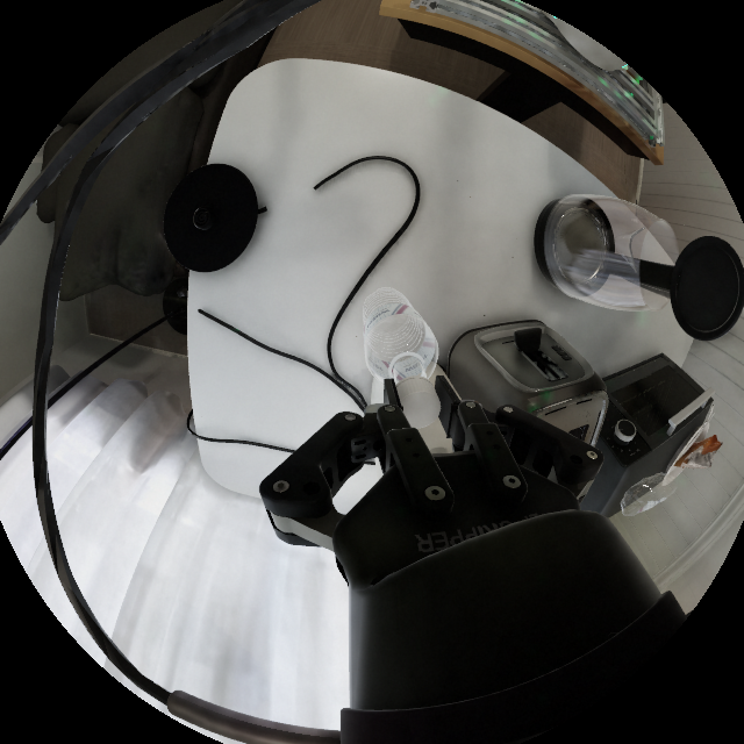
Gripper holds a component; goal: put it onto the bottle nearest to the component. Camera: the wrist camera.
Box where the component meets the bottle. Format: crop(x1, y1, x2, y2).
crop(340, 350, 460, 470)
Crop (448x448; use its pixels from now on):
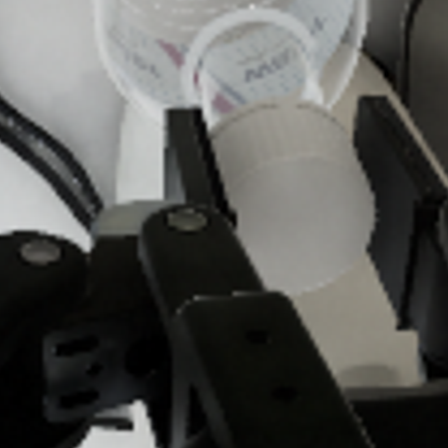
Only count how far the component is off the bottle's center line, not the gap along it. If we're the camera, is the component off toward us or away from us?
toward us
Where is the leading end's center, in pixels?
[274, 168]
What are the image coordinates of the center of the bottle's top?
[266, 116]
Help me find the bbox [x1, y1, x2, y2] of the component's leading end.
[194, 96, 351, 234]
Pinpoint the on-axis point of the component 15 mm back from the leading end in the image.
[290, 218]
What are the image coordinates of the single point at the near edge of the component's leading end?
[251, 101]
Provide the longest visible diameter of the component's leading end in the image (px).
160 px
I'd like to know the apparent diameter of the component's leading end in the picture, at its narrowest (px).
133 px
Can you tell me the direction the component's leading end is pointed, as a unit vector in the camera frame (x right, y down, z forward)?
[-0.05, -0.46, 0.89]
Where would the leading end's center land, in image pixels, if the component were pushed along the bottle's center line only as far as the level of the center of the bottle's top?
[255, 112]
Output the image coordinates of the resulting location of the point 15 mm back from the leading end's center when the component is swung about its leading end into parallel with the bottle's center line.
[290, 219]
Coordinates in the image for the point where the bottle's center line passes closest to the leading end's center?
[285, 172]
